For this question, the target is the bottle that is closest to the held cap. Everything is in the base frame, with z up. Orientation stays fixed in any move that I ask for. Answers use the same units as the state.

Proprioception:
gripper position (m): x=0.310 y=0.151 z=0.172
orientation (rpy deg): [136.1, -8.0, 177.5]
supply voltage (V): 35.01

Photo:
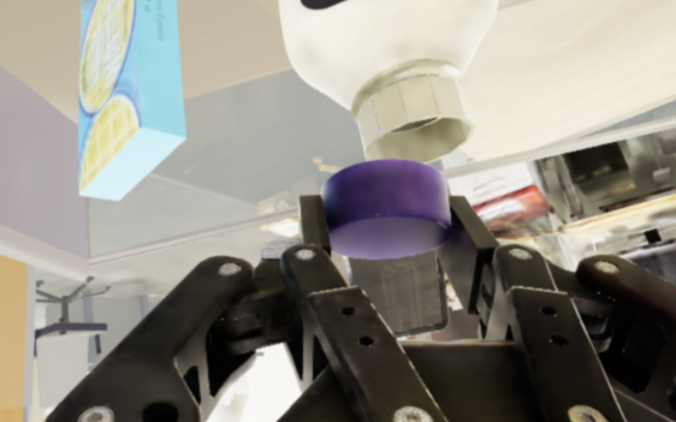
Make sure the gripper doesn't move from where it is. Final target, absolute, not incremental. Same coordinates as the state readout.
x=0.310 y=0.151 z=0.172
